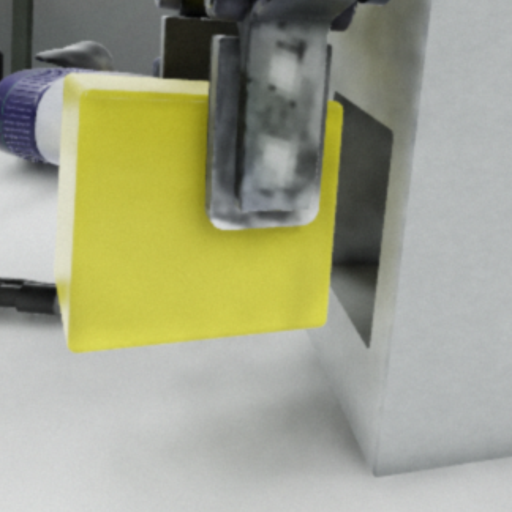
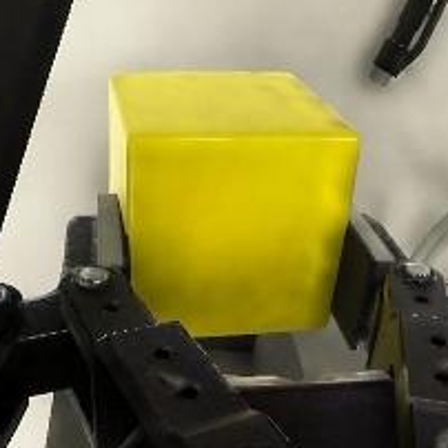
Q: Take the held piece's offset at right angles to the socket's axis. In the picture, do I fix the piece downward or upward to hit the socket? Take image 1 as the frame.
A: Fix it downward in the picture.
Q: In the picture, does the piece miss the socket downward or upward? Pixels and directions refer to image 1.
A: It misses upward in the picture.
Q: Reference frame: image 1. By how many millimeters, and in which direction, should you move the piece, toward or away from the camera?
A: 1.2 mm away from the camera
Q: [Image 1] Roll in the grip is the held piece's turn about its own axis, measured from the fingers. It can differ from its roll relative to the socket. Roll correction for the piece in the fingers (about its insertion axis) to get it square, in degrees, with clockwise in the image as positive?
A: 3°
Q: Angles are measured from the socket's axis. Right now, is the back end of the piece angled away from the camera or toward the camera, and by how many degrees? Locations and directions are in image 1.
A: Toward the camera, 7 degrees
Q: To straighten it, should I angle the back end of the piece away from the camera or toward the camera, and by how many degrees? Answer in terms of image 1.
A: Away from the camera, 7 degrees
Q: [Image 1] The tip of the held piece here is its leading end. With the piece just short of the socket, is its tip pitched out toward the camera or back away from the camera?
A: Back away from the camera
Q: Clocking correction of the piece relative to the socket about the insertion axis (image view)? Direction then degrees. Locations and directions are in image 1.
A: CW 6 deg
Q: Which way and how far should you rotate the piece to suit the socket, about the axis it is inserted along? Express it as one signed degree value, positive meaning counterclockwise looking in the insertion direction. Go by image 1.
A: -6°
